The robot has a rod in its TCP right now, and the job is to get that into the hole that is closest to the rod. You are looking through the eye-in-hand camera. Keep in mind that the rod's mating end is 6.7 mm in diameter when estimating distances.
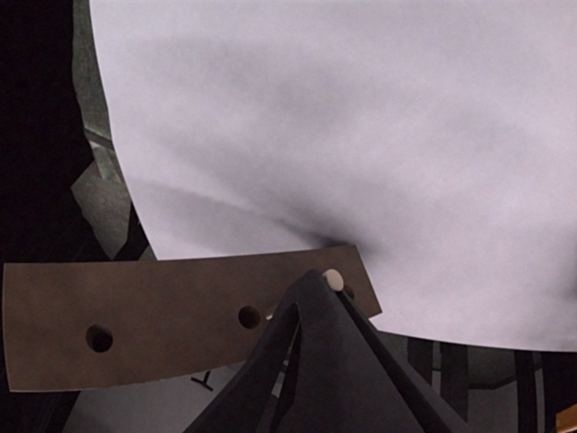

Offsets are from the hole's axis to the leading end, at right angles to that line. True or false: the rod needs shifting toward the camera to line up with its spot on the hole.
True
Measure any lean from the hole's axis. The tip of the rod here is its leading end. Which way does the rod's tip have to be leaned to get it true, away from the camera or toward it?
Away
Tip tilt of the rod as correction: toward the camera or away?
As correction, the tip should be tilted 6° away from the camera.
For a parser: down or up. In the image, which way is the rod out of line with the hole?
down
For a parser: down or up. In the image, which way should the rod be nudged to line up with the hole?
up
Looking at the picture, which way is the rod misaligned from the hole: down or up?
Down
